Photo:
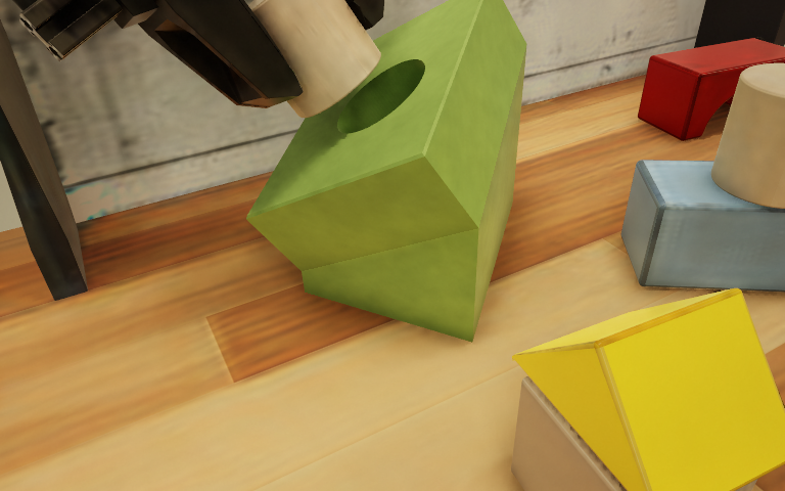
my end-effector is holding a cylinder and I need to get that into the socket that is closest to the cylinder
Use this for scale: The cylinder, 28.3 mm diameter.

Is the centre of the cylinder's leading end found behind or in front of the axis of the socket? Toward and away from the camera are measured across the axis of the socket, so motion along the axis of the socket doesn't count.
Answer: Behind
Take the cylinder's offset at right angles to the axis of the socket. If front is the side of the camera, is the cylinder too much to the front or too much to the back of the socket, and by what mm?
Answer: Too much to the back, 5 mm.
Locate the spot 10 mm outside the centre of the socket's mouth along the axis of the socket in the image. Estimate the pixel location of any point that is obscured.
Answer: [358, 66]
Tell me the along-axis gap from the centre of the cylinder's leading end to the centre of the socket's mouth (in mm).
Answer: 8 mm
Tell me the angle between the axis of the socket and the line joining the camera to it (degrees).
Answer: 70°
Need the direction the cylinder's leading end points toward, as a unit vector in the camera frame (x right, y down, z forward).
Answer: [0.56, 0.68, 0.47]
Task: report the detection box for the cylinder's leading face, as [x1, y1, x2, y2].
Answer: [299, 52, 381, 119]
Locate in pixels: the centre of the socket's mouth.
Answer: [379, 95]
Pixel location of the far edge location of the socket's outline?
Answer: [368, 82]
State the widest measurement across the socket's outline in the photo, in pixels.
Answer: 108 px
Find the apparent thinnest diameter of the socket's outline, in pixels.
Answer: 38 px
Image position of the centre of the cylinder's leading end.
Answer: [339, 85]
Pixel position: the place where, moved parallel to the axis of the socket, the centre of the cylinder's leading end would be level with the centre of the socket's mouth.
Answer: [356, 106]
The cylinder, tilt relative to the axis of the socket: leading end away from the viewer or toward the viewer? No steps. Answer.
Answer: Toward
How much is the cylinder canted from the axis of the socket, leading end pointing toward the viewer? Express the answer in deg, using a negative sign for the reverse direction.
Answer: 4
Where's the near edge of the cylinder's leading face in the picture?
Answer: [347, 96]
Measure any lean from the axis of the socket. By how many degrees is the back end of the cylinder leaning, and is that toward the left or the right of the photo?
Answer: 2°, toward the right.
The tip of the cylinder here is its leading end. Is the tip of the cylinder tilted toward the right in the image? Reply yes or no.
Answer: no
